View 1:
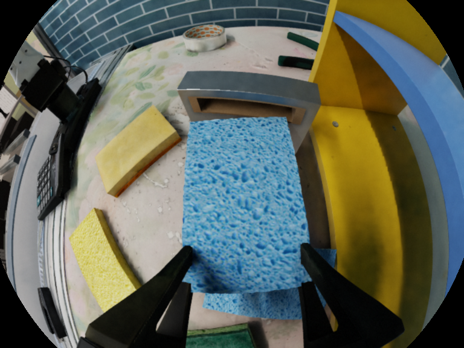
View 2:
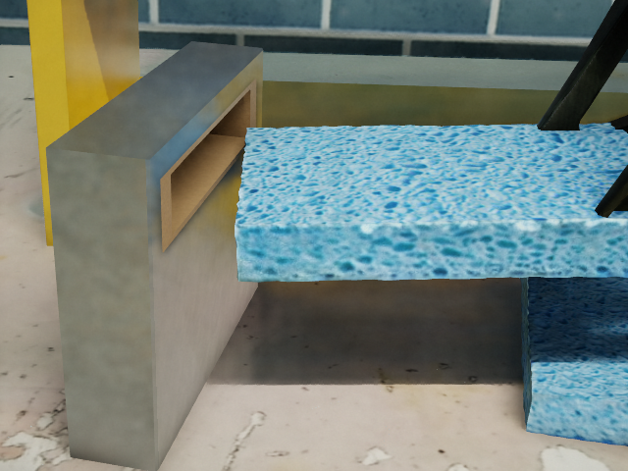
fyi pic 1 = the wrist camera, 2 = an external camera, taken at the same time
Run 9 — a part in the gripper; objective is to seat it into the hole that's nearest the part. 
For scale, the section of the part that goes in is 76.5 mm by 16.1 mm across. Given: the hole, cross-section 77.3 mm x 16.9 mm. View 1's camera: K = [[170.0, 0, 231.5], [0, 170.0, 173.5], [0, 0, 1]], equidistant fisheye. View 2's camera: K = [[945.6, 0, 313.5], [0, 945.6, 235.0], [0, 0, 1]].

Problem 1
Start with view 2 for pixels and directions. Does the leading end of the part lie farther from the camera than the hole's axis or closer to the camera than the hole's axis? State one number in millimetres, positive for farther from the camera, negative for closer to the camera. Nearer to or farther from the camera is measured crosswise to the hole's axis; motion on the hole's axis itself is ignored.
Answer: -0.5

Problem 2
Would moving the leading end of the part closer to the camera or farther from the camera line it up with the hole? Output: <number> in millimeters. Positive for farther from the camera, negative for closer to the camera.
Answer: +0.5
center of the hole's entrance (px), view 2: (215, 153)
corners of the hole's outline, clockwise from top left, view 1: (196, 97), (296, 108), (291, 122), (201, 111)
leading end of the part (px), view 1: (238, 123)

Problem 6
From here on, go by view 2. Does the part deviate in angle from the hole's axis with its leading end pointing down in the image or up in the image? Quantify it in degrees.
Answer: down, 7°

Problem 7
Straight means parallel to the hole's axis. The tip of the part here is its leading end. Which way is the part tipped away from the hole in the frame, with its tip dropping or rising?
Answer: dropping
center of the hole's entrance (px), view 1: (245, 108)
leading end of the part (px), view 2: (240, 195)

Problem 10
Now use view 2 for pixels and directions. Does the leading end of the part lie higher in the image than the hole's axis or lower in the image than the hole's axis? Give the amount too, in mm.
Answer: lower, 11.1 mm

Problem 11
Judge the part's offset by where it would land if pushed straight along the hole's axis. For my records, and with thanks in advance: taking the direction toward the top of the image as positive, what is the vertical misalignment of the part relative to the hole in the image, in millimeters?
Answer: -11.1 mm
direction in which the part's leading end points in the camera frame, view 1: [-0.04, -0.92, 0.39]
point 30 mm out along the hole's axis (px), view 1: (238, 140)
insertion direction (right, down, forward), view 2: [-0.98, -0.12, 0.16]
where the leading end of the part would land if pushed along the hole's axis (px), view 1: (239, 115)
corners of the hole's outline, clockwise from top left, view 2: (250, 88), (249, 138), (171, 235), (170, 173)
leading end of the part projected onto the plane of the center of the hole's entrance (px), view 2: (211, 192)
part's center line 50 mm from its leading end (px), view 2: (415, 193)

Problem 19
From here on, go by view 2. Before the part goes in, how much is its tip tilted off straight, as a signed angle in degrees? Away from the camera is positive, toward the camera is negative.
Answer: -12°
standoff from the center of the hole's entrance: 8.6 mm
